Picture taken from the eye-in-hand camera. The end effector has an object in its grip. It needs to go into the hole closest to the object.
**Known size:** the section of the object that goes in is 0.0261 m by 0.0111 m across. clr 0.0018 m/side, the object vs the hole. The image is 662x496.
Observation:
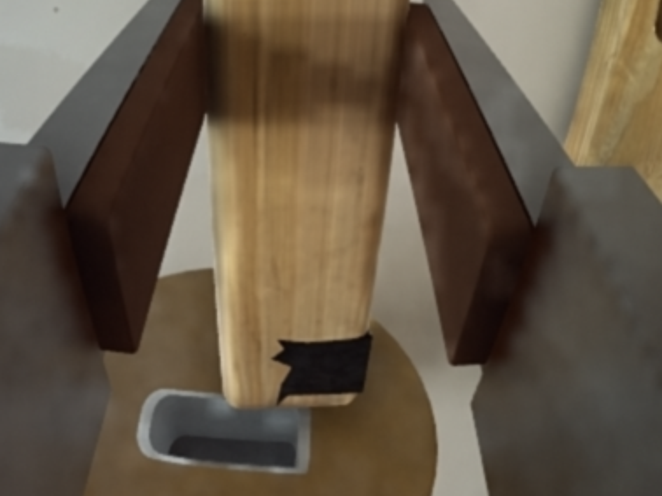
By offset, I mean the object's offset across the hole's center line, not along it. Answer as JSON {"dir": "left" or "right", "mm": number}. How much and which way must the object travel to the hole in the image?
{"dir": "left", "mm": 13.6}
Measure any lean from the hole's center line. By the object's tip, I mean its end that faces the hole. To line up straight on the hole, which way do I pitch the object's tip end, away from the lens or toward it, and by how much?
Away from the lens, 10.7°
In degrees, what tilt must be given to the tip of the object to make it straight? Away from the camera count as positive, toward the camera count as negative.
+10.7°
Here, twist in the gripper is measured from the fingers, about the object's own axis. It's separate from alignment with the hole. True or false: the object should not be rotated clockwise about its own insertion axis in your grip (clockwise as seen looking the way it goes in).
False
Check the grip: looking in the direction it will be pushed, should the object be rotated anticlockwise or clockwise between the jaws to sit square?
It should be rotated clockwise between the jaws.
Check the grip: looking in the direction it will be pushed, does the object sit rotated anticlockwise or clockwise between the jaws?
It sits rotated anticlockwise between the jaws.
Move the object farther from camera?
No
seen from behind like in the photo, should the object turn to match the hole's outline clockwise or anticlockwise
clockwise
